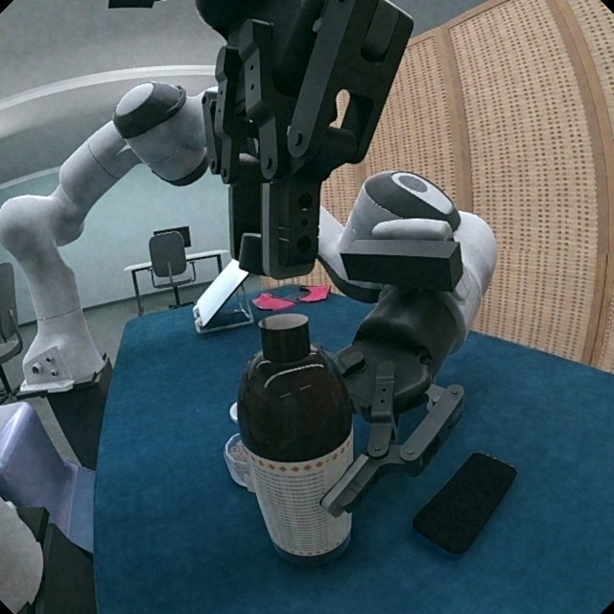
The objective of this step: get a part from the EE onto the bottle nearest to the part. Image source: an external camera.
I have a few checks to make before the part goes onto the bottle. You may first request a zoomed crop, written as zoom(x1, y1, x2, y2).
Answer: zoom(220, 260, 340, 380)
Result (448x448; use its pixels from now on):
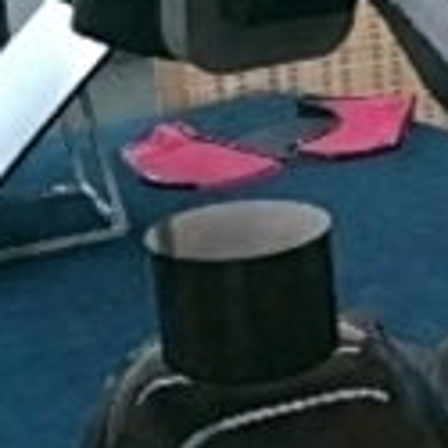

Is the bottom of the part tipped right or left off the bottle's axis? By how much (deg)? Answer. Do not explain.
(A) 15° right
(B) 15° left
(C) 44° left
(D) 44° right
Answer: B

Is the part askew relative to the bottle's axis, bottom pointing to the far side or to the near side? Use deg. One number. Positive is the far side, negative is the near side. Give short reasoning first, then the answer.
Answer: If it were straight, the part would be seen about 82° from end-on
It's seen about 80° from end-on
Its tail end leans 82 - 80 = 2° to the near side, so its bottom points to the far side
So: +2

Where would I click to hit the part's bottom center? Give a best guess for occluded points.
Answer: (181, 41)

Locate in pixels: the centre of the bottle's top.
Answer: (237, 227)

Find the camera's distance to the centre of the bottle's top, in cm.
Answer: 14.1 cm

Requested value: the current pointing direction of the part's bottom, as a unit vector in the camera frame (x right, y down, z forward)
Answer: [-0.17, 0.95, 0.27]

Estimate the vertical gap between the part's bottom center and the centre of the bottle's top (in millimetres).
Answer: 24.7

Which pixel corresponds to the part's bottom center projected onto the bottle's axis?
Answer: (216, 37)

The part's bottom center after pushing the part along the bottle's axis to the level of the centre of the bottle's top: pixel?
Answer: (204, 231)
